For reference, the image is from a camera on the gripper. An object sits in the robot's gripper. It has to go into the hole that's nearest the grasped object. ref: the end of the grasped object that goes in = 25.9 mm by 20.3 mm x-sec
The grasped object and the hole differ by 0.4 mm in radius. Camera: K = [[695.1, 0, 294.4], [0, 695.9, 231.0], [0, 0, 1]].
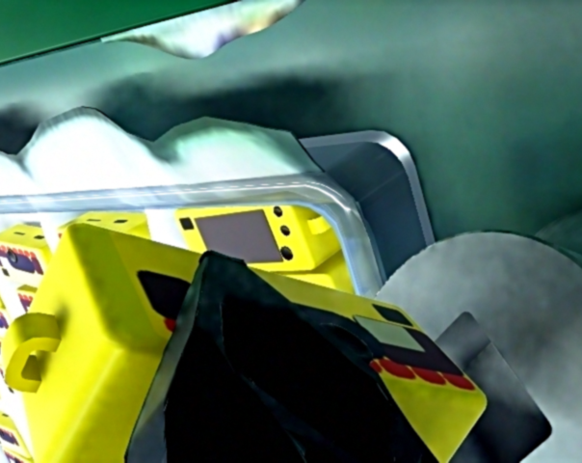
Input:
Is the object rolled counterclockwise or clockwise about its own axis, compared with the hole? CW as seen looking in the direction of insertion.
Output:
counterclockwise
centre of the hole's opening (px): [467, 403]
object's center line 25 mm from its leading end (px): [295, 379]

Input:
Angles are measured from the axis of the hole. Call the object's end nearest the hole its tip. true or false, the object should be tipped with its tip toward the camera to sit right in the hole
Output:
false

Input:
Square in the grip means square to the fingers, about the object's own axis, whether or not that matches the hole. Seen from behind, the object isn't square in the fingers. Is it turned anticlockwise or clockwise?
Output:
anticlockwise

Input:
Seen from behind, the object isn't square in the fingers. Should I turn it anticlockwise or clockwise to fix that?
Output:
clockwise

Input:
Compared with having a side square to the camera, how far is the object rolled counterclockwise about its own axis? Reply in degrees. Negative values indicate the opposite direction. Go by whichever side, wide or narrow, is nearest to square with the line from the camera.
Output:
-34

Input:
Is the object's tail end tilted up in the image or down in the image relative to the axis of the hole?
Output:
up

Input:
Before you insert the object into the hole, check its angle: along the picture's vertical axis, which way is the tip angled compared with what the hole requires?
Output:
Down
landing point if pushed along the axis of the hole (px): [466, 403]
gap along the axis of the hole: 15 mm
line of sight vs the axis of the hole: 35°
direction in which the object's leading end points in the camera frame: [0.77, 0.25, 0.59]
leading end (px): [413, 397]
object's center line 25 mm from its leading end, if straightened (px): [299, 385]
